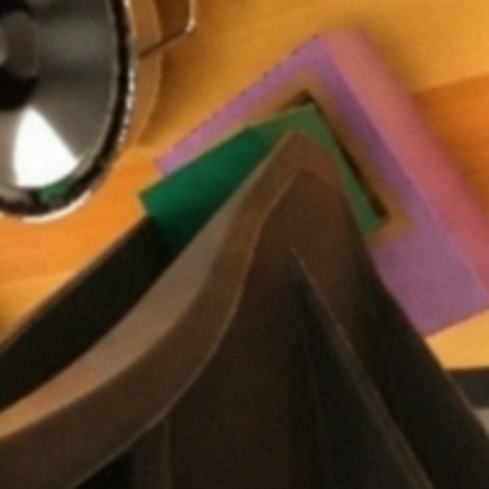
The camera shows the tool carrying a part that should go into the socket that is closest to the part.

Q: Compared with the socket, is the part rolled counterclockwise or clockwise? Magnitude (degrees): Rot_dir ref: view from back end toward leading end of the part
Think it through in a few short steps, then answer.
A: Across its leading end, its midline runs from (259, 132) to (324, 249)
Matched to the socket, that would run from (255, 135) to (328, 247)
So it's rolled about 5° clockwise
So: clockwise, 5°
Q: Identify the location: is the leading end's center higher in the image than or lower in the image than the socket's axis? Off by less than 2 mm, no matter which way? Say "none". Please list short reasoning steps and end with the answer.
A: Leading end at (291, 191), socket at (291, 192)
Gap along the axis ≈ 8.1 mm
Pushed straight in, it lands at (306, 182)
Its miss has a component of 11.3 px up in the image
Scale that way ≈ 4.2 px/mm
Offset = 11.3 / 4.2 = 2.7 mm
So: higher
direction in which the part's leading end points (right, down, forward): [0.41, -0.22, 0.89]
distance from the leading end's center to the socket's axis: 4.5 mm
